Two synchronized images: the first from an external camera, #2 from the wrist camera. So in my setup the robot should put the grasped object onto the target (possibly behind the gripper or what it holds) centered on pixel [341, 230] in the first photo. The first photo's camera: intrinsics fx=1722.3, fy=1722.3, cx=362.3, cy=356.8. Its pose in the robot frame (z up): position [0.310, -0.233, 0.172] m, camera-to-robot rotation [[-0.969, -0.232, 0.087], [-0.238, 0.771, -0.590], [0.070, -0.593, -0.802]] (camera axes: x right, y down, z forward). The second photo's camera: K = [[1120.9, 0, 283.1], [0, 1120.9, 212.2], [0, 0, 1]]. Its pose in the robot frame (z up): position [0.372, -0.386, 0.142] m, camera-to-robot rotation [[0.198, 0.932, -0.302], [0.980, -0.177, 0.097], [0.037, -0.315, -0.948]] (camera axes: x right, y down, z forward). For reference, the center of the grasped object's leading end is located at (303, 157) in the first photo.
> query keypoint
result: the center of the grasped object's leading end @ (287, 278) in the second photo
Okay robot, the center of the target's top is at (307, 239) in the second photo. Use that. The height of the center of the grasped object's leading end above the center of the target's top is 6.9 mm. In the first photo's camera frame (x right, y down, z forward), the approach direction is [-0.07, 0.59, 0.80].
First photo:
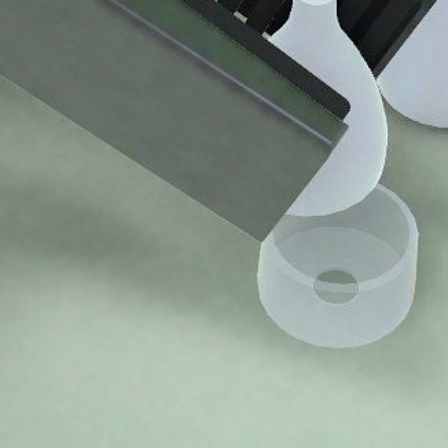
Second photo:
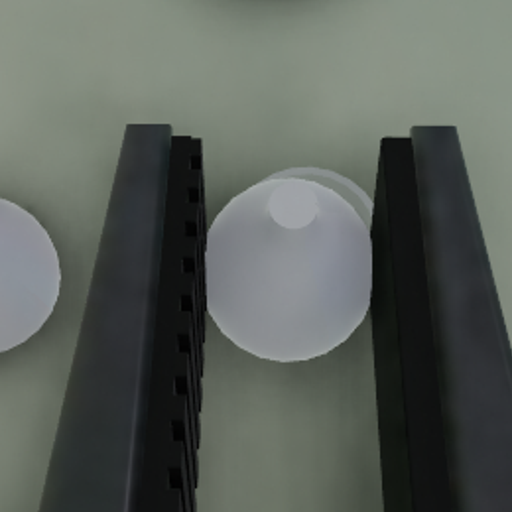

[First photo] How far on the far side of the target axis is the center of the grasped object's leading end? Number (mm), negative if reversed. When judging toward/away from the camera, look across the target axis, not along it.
5.2
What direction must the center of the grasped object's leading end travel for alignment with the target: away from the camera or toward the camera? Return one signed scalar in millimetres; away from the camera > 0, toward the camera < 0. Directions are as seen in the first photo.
-5.2
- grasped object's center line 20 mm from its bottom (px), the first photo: (312, 33)
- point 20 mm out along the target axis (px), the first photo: (351, 115)
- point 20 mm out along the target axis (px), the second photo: (318, 183)
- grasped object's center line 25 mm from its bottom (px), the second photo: (294, 208)
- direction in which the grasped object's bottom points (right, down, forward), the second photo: [-0.02, 0.32, 0.95]
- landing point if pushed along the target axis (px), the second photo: (285, 293)
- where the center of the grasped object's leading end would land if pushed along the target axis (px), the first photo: (301, 195)
